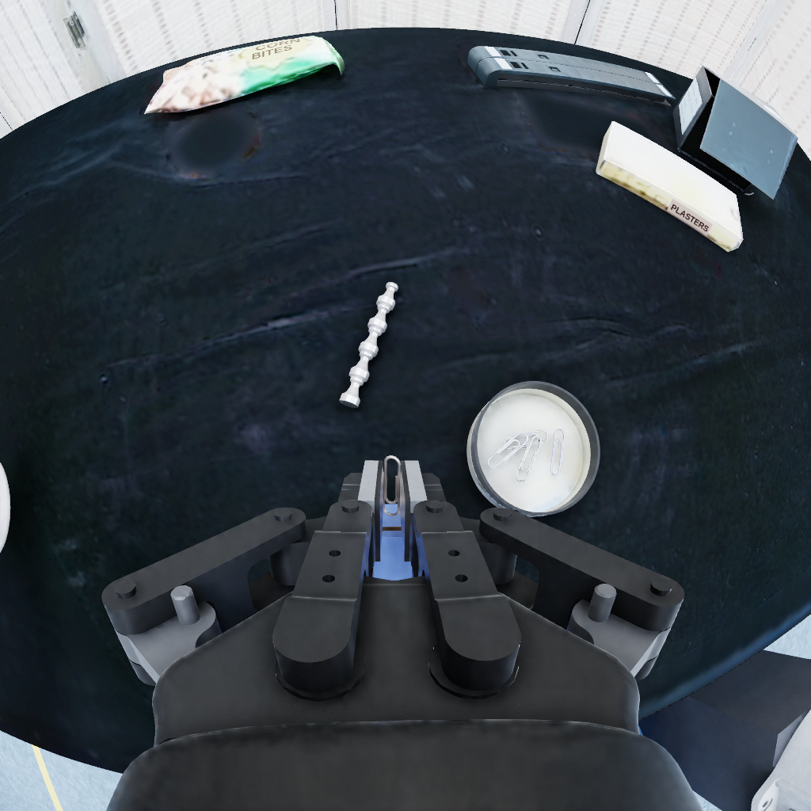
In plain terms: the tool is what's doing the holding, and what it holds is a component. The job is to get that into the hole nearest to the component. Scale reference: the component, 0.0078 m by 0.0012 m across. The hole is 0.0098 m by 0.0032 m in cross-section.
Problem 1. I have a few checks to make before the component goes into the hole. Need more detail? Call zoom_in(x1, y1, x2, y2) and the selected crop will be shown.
zoom_in(320, 440, 450, 570)
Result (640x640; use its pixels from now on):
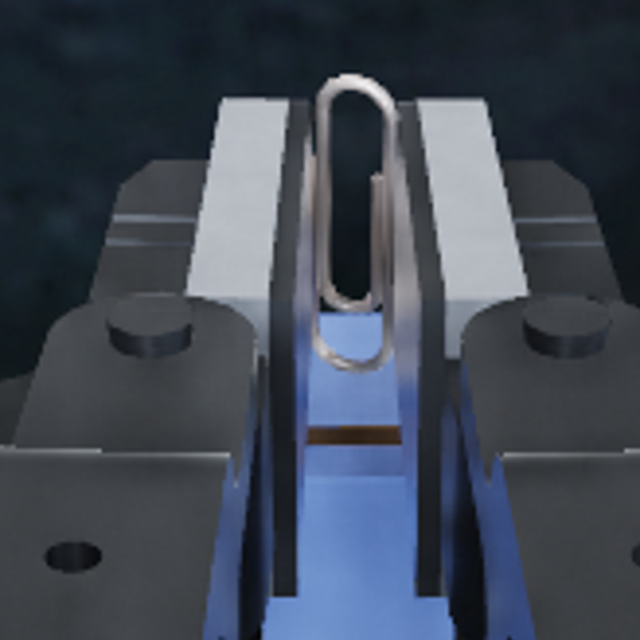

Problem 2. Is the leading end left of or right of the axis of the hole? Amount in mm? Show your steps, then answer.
Leading end at (349, 372), hole at (354, 435)
Gap along the axis ≈ 8.0 mm
Pushed straight in, it lands at (349, 454)
Its miss has a component of 5.0 px left
Scale that way ≈ 11.81 px/mm
Offset = 5.0 / 11.81 = 0.4 mm
=> 0.4 mm left

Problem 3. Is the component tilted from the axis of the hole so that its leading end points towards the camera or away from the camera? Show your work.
If it were straight, the component would be seen about 62° from end-on
It's seen about 52° from end-on
Its tail end leans 62 - 52 = 10° towards the camera, so its leading end points away from the camera
=> Away

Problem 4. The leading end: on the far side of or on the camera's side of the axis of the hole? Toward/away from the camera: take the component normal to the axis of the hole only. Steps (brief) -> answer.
Leading end at (349, 372), hole at (354, 435)
Gap along the axis ≈ 8.0 mm
Pushed straight in, it lands at (349, 454)
Its miss has a component of 19.2 px towards the camera
Scale that way ≈ 5.85 px/mm
Offset = 19.2 / 5.85 = 3.3 mm
=> Camera's side

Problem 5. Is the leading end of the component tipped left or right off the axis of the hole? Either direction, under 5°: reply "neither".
neither

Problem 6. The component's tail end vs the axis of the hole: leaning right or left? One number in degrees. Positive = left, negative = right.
0

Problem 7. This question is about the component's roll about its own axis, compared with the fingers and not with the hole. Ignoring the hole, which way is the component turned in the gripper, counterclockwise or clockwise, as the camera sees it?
It's turned clockwise in the gripper.

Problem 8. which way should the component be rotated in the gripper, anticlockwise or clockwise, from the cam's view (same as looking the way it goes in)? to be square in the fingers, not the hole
anticlockwise

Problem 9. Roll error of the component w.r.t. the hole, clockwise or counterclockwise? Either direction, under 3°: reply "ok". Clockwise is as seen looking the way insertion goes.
Clockwise

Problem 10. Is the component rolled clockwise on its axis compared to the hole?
Yes
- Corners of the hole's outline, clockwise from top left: (297, 426), (411, 425), (413, 444), (297, 445)
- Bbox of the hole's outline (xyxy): [297, 425, 413, 445]
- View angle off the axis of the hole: 60°
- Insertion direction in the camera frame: [-0.02, 0.97, 0.22]
